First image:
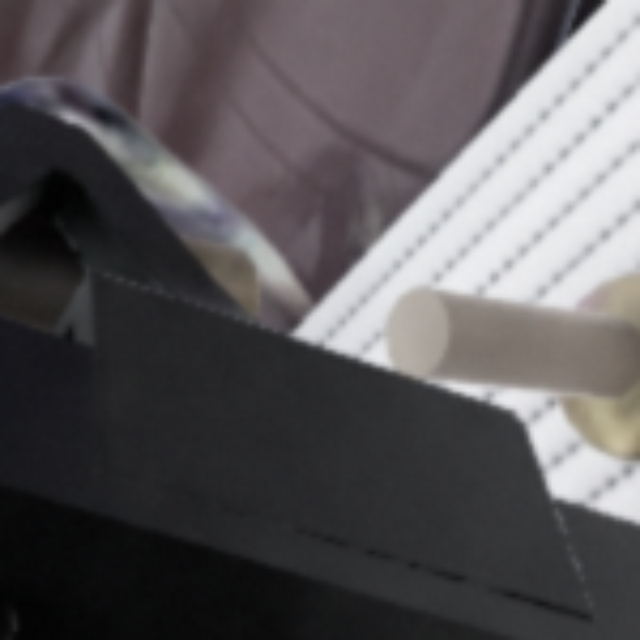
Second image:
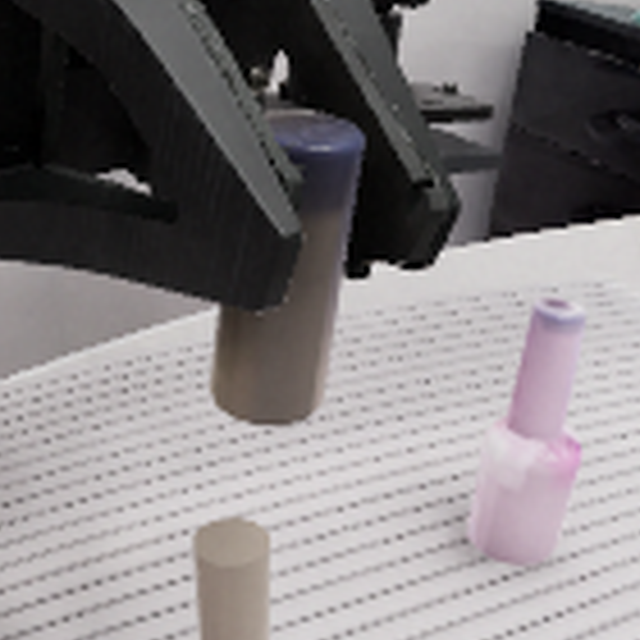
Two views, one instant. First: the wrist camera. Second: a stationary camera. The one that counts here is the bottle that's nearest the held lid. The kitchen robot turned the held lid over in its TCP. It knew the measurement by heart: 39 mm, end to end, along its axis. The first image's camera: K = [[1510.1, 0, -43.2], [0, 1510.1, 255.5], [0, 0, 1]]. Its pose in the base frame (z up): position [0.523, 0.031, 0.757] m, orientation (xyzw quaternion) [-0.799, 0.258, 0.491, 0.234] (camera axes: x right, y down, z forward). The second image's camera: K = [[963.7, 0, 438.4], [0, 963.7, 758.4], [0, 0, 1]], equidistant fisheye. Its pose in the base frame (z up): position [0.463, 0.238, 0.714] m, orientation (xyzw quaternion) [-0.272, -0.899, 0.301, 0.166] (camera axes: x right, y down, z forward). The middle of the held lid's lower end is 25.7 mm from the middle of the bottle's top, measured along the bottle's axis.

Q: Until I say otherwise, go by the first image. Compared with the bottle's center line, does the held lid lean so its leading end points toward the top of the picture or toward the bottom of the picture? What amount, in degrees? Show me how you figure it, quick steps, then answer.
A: Leading end at (228, 310)
30 mm back along its center line: (9, 261)
If it were straight, that would be at (15, 282)
The difference has a component of 21.1 px toward the top of the picture
At about 8.51 px/mm, that's 21.1 / 8.51 = 2.5 mm
Its rear end leans asin(2.5 / 30) = 5° that way, so its leading end points toward the bottom of the picture
Answer: Down, 5 degrees
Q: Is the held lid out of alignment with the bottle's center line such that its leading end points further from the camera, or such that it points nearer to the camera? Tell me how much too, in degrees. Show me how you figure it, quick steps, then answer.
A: If it were straight, the held lid would be seen about 56° from end-on
It's seen about 61° from end-on
Its rear end leans 61 - 56 = 5° further from the camera, so its leading end points nearer to the camera
Answer: Nearer, 5 degrees
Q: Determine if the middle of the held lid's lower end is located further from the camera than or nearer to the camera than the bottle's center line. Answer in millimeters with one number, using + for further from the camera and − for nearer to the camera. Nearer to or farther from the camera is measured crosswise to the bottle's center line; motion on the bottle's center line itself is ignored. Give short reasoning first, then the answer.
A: The first image: leading end at (228, 310), bottle at (416, 332)
The second image: leading end at (267, 395), bottle at (231, 541)
Let g be the gap along the axis, d the offset away from the first image's camera, and s the offset downward in the first image
s ≈ 0.2 mm
In the first image it looks 22.5 mm out along the axis: 0.75 g + 0.66 d = 22.5
In the second image it looks 4.7 mm across the axis (right is positive): 0.96 d + 0.27 s = 4.7
Solving: g = 25.7 mm, d = 4.8 mm
Answer: 4.8
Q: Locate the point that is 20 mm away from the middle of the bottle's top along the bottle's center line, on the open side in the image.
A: (289, 316)
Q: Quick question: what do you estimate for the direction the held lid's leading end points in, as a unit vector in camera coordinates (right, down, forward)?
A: [0.92, 0.20, 0.32]
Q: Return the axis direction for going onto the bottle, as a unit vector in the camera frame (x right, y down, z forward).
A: [0.90, 0.12, 0.41]
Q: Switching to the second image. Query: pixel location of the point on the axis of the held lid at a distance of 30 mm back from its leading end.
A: (294, 192)
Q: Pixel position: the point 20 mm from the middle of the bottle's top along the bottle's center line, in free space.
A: (231, 427)
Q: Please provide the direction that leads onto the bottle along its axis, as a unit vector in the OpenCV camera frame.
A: [-0.13, 0.63, 0.76]
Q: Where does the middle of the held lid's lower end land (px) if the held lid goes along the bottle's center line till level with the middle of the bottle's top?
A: (263, 544)
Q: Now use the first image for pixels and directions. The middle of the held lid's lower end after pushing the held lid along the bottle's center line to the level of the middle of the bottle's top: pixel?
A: (391, 330)
